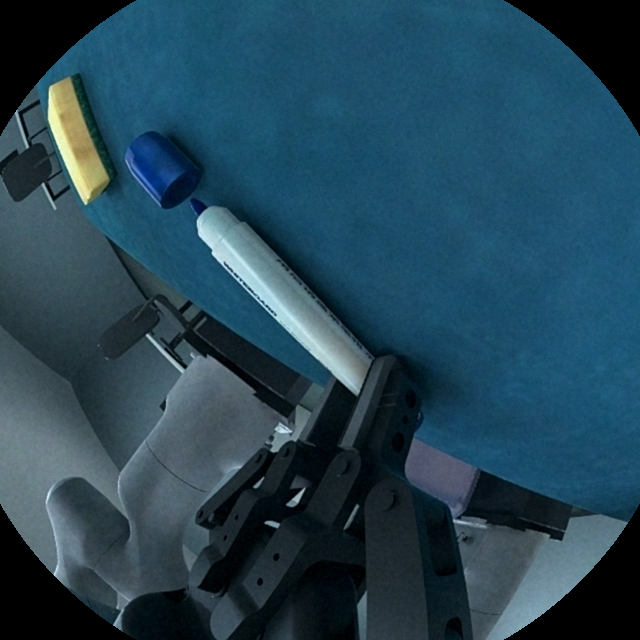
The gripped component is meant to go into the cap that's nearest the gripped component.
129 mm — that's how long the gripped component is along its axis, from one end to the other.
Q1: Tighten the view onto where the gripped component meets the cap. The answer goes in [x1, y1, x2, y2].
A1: [130, 120, 250, 240]
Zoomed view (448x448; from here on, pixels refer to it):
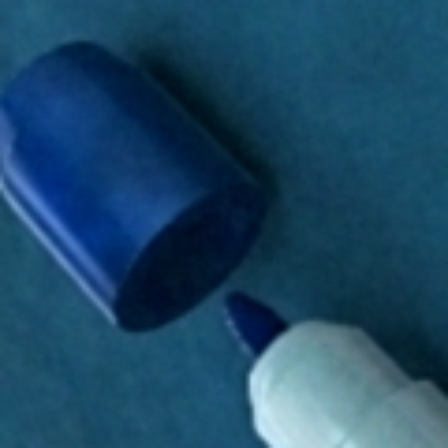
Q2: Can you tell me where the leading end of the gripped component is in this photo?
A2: [231, 298]
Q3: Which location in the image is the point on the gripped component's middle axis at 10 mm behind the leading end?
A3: [296, 367]
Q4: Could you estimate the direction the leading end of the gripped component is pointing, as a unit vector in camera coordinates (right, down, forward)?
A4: [-0.67, -0.69, -0.26]
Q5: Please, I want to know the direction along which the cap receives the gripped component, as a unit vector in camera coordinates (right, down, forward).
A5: [-0.66, -0.69, -0.28]
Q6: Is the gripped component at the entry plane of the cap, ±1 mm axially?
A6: no
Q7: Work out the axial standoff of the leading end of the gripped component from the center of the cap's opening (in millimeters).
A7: 7.1
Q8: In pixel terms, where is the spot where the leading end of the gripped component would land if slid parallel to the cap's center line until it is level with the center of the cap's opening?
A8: [188, 253]
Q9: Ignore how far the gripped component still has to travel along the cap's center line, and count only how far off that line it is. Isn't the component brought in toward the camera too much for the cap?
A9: Yes
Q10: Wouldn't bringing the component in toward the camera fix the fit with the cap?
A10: No
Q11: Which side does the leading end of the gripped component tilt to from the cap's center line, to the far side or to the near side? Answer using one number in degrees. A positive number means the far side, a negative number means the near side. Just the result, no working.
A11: 0.9
